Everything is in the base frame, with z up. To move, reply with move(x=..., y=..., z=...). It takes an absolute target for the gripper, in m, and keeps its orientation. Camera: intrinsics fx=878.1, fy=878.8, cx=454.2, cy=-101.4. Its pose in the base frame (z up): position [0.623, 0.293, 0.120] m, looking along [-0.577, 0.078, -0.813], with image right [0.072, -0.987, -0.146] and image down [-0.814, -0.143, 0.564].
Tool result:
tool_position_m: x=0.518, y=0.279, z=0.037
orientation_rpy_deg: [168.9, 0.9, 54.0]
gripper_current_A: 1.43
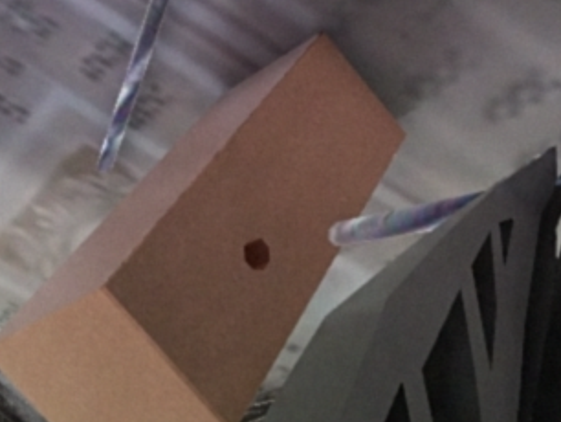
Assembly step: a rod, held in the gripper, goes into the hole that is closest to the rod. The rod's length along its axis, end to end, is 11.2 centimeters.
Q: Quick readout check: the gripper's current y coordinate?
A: 0.279
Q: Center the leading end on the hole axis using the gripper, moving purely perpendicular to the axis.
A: move(x=0.521, y=0.282, z=0.037)
